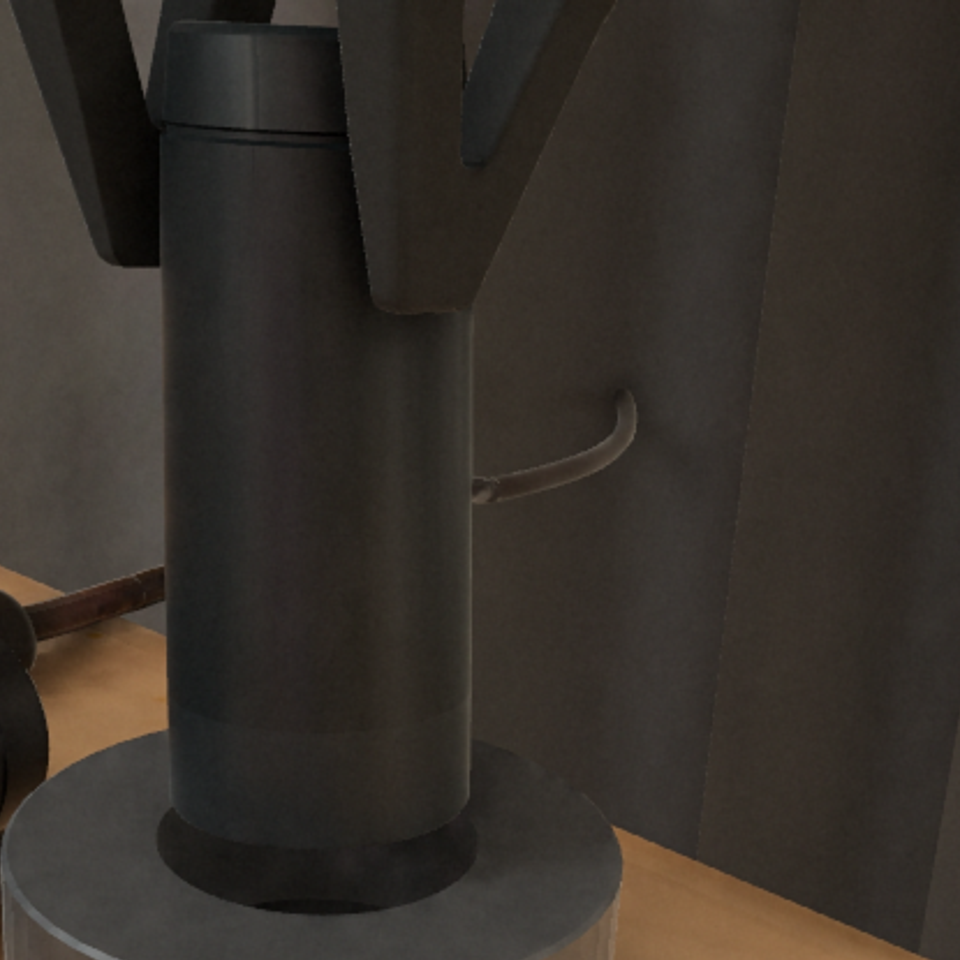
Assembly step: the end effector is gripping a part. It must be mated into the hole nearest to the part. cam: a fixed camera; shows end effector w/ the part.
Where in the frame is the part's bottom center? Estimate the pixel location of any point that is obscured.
(321, 795)
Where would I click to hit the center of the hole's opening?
(319, 836)
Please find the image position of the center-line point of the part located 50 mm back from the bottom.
(318, 376)
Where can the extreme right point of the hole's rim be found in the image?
(479, 840)
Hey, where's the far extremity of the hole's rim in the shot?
(321, 767)
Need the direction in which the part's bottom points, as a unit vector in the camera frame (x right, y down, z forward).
[-0.04, 0.95, 0.32]
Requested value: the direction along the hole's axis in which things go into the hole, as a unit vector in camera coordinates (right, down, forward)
[-0.09, 0.91, 0.41]
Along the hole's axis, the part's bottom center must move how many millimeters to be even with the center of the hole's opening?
4 mm
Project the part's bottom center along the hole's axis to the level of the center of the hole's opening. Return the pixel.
(320, 827)
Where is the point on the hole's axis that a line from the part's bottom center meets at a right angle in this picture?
(320, 804)
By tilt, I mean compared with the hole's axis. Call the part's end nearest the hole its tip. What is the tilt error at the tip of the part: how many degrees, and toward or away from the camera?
6° toward the camera
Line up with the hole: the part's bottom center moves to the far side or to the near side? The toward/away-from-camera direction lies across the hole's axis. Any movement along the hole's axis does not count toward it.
Near side
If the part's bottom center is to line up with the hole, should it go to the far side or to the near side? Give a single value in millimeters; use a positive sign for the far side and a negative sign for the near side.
-2
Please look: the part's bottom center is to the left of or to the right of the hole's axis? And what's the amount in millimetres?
0 mm
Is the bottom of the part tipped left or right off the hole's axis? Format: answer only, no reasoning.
Right
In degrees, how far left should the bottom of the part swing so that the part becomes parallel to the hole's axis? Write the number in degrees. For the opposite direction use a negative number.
2
